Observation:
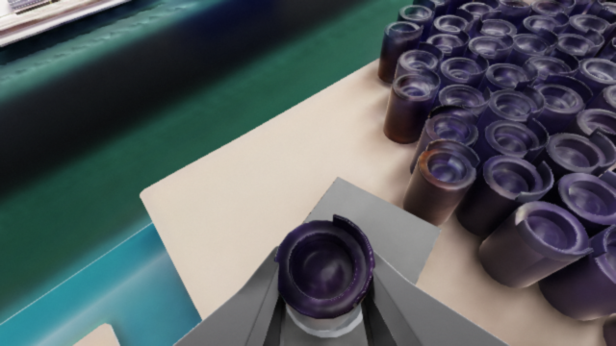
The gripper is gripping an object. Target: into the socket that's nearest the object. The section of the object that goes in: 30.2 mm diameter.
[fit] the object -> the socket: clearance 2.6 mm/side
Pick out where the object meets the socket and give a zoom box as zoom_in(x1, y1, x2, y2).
zoom_in(210, 146, 410, 346)
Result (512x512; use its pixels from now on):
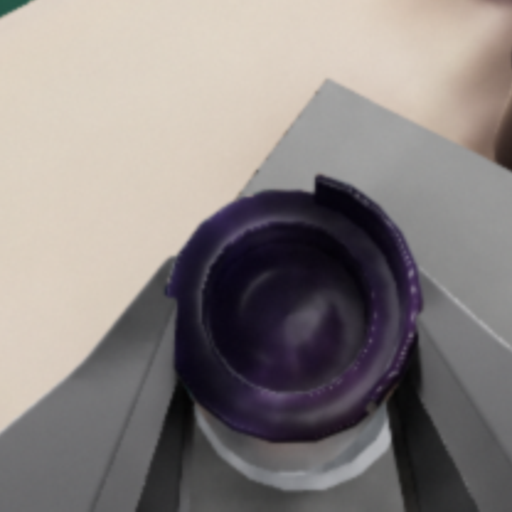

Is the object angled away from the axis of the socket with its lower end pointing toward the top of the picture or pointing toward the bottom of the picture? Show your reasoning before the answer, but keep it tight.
Lower end at (285, 371)
30 mm back along its center line: (286, 329)
If it were straight, that would be at (280, 311)
The difference has a component of 17.7 px toward the bottom of the picture
At about 7.36 px/mm, that's 17.7 / 7.36 = 2.4 mm
Its back end leans asin(2.4 / 30) = 5° that way, so its lower end points toward the top of the picture
=> Up

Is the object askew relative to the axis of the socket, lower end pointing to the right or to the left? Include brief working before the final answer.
Lower end at (285, 371)
30 mm back along its center line: (286, 329)
If it were straight, that would be at (280, 311)
The difference has a component of 6.2 px to the right
At about 7.35 px/mm, that's 6.2 / 7.35 = 0.8 mm
Its back end leans asin(0.8 / 30) = 2° that way, so its lower end points to the left
=> Left

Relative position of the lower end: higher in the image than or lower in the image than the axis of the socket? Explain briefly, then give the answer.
Lower end at (285, 371), socket at (297, 365)
Gap along the axis ≈ 9.9 mm
Pushed straight in, it lands at (286, 386)
Its miss has a component of 20.4 px toward the bottom of the picture
Scale that way ≈ 5.79 px/mm
Offset = 20.4 / 5.79 = 3.5 mm
=> Lower

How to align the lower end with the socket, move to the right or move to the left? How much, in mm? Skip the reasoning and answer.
2.2 mm right

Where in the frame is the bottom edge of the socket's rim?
(301, 476)

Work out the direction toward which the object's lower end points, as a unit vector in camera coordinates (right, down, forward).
[0.03, 0.52, 0.85]

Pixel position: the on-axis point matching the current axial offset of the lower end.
(297, 349)
